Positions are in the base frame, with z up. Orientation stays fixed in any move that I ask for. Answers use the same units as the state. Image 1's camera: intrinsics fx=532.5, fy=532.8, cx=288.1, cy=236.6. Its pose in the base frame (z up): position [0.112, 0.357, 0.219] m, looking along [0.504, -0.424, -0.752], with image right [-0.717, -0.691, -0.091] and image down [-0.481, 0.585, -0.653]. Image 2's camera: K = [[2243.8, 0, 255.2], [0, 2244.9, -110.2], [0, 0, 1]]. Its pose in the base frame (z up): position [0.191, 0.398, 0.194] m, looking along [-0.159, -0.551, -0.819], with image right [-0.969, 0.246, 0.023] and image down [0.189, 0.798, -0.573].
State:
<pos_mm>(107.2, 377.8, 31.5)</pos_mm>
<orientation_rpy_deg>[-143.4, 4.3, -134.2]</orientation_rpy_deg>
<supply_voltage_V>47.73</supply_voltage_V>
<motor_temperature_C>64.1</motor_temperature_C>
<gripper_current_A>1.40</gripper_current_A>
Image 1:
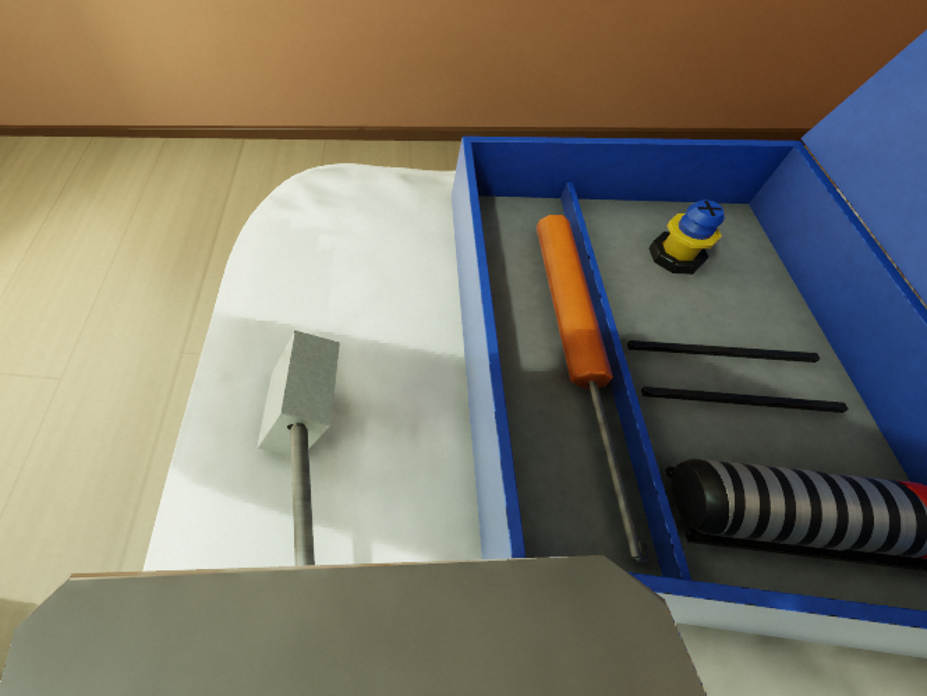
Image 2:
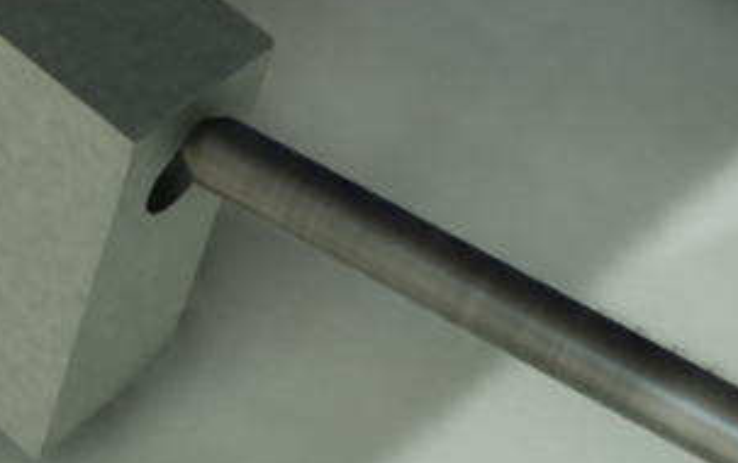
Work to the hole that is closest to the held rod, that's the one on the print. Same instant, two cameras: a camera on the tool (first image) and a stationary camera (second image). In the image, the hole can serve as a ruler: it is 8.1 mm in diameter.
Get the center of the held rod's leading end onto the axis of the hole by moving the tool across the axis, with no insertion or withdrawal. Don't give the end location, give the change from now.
(0.6, 0.4, -5.5)
